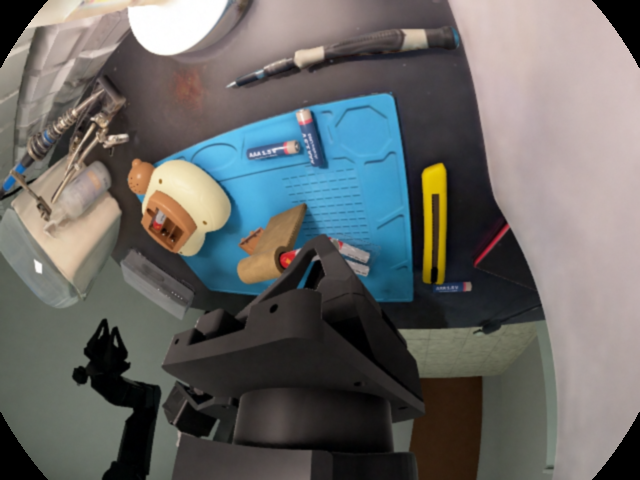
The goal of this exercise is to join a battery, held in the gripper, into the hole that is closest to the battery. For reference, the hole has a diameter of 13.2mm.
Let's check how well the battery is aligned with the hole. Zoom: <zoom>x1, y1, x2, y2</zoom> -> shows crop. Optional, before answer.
<zoom>240, 210, 340, 310</zoom>
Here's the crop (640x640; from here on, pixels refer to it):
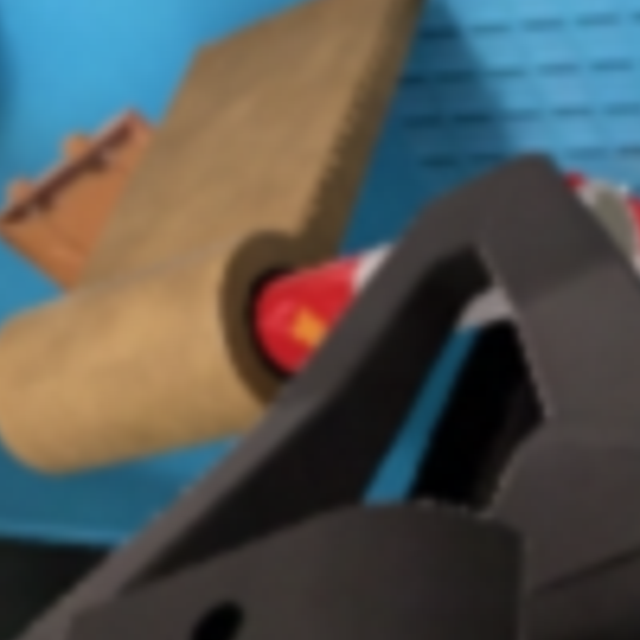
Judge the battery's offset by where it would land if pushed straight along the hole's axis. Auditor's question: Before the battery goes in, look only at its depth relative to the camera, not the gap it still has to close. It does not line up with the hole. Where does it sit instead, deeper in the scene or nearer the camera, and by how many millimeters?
Nearer the camera, 2 mm
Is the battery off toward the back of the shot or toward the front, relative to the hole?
Toward the front
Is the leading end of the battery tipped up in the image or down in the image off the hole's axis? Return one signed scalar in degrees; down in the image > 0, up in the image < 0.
0
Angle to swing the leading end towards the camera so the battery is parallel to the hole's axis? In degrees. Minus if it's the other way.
0
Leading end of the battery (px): [280, 328]
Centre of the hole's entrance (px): [287, 324]
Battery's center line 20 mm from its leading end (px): [419, 288]
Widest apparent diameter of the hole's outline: 118 px
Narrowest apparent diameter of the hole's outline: 78 px
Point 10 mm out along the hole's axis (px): [355, 306]
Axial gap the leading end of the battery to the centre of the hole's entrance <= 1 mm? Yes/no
Yes
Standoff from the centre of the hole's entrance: 0 mm
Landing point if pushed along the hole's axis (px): [278, 329]
